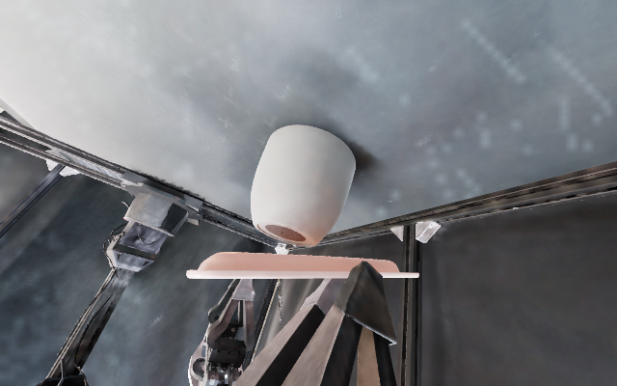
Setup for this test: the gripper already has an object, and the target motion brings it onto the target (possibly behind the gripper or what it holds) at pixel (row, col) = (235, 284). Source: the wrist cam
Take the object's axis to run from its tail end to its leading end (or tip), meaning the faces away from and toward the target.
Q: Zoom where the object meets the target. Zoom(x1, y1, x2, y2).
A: zoom(140, 76, 450, 386)
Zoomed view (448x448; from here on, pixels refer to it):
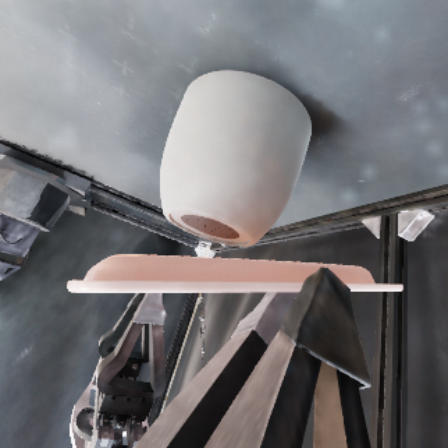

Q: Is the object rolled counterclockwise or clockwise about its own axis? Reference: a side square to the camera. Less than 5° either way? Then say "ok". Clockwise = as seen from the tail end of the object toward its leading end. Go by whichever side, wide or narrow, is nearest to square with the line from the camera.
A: clockwise

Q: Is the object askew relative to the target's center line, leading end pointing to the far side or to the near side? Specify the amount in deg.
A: near side, 4°

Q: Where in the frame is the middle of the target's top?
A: (209, 229)

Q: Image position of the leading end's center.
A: (197, 268)

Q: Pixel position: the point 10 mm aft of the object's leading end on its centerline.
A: (196, 283)

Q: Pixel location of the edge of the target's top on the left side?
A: (162, 214)

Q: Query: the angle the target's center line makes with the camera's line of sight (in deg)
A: 76°

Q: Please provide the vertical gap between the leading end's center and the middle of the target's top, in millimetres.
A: 30.8 mm

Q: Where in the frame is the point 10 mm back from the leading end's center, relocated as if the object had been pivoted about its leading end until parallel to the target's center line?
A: (192, 283)

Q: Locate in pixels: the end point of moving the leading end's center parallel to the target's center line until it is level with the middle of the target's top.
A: (212, 226)
